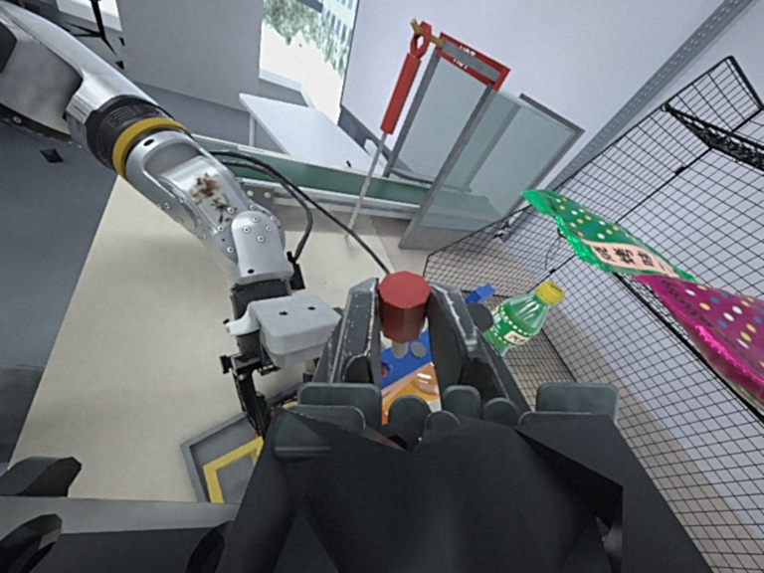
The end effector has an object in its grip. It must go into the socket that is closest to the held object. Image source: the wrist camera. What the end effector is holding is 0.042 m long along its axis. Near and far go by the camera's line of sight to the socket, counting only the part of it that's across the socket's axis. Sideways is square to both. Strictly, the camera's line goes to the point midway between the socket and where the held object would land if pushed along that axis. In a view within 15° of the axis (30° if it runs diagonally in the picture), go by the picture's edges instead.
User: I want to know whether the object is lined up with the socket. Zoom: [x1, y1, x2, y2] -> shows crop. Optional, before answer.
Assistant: [340, 280, 470, 410]
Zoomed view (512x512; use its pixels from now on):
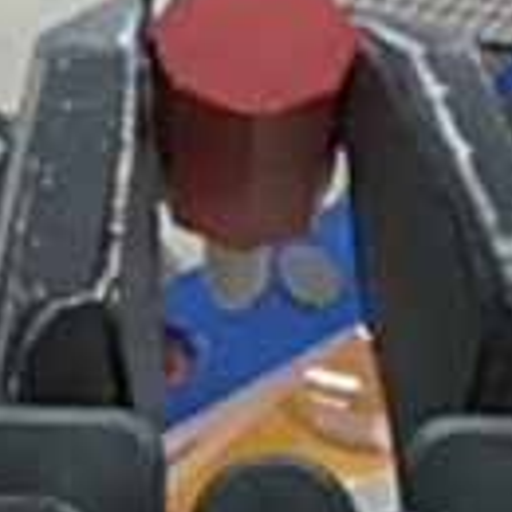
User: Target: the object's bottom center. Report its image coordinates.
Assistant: [231, 293]
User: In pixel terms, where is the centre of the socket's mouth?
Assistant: [172, 347]
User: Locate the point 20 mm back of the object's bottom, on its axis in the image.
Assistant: [240, 186]
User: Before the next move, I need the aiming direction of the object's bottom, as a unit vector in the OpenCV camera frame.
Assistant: [0.00, 0.71, 0.70]
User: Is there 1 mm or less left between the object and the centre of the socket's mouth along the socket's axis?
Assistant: No
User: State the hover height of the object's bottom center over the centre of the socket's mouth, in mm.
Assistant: 24.4
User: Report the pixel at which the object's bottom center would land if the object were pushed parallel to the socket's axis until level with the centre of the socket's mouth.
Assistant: [151, 381]
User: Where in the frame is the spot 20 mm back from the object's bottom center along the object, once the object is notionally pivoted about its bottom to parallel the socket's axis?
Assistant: [315, 200]
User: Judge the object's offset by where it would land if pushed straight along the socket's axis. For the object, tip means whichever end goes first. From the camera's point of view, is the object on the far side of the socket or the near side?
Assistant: The near side
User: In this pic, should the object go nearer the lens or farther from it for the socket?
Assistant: Farther
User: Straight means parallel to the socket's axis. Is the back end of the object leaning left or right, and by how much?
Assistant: Left, 18°
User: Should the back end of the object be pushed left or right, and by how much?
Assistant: Right, 18°
